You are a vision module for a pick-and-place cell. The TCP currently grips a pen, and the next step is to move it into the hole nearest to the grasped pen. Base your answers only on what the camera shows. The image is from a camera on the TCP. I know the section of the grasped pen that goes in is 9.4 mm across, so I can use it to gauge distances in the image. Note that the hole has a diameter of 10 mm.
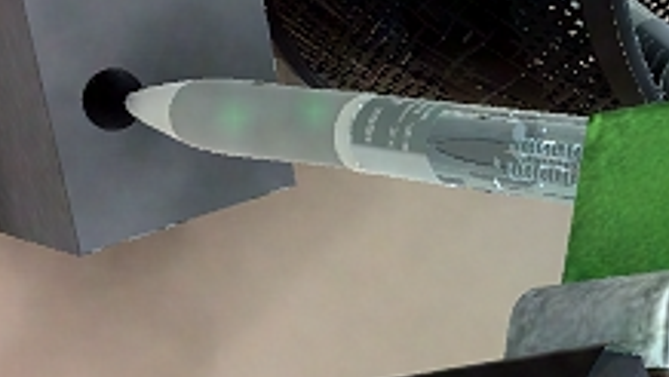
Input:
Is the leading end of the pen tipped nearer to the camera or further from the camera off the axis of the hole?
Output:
Nearer
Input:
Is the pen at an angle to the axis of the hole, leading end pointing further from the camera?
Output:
No
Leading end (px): (134, 103)
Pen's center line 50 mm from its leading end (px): (360, 133)
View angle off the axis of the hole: 27 degrees
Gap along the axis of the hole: 6.5 mm
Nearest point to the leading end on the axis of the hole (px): (135, 102)
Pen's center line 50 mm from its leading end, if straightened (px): (330, 132)
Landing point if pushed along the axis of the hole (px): (113, 100)
